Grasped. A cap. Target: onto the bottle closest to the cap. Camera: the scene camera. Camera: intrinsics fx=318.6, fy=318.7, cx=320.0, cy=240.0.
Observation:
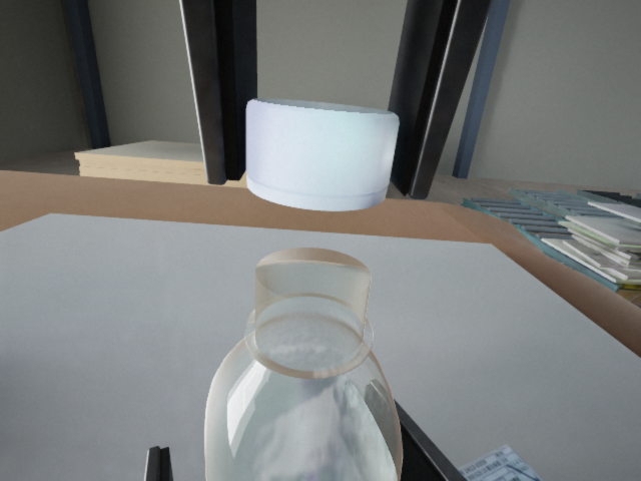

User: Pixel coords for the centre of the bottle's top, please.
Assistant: (313, 270)
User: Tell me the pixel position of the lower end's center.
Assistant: (316, 186)
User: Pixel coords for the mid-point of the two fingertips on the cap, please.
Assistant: (318, 169)
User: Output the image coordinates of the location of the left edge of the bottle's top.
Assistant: (255, 266)
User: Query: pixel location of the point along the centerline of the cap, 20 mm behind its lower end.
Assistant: (323, 107)
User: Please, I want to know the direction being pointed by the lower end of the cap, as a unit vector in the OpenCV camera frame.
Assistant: [-0.09, 0.90, 0.43]
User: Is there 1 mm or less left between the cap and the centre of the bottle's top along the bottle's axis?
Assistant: no
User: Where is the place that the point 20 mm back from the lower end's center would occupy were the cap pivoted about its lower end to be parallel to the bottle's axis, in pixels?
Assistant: (322, 107)
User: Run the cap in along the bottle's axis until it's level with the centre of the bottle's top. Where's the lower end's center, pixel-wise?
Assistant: (311, 262)
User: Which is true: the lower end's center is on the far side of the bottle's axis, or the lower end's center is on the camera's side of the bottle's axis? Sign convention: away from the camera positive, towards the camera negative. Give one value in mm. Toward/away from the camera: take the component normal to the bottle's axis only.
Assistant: +5
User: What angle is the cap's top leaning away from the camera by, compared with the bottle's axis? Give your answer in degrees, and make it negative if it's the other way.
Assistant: -4
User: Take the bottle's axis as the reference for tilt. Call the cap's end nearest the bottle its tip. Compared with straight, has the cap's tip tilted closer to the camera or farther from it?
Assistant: Farther from the camera.
